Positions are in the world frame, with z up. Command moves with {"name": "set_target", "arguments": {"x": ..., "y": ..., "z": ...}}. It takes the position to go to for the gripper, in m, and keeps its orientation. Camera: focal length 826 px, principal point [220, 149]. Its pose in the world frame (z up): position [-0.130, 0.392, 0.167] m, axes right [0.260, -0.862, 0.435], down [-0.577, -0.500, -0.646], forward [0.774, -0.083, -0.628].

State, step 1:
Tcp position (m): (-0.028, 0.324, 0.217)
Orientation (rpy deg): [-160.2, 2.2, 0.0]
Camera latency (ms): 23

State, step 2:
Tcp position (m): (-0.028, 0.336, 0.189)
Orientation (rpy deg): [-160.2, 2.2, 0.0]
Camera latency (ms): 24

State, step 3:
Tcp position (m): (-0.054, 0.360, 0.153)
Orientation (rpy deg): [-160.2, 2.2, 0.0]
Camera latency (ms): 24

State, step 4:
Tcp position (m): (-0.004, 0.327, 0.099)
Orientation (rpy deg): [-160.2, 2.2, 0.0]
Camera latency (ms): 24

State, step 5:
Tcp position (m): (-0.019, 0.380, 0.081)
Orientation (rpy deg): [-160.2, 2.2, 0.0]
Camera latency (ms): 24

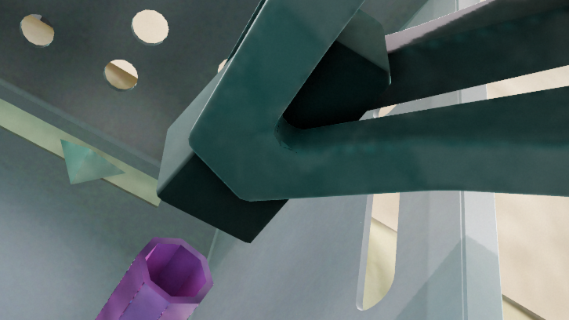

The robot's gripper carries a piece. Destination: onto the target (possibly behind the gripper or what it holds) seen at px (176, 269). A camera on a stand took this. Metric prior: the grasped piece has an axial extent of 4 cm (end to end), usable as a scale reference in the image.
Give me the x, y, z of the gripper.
(-0.019, 0.380, 0.081)
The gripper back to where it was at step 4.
{"name": "set_target", "arguments": {"x": -0.004, "y": 0.327, "z": 0.099}}
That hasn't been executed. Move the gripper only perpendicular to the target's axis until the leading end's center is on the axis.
{"name": "set_target", "arguments": {"x": -0.028, "y": 0.377, "z": 0.081}}
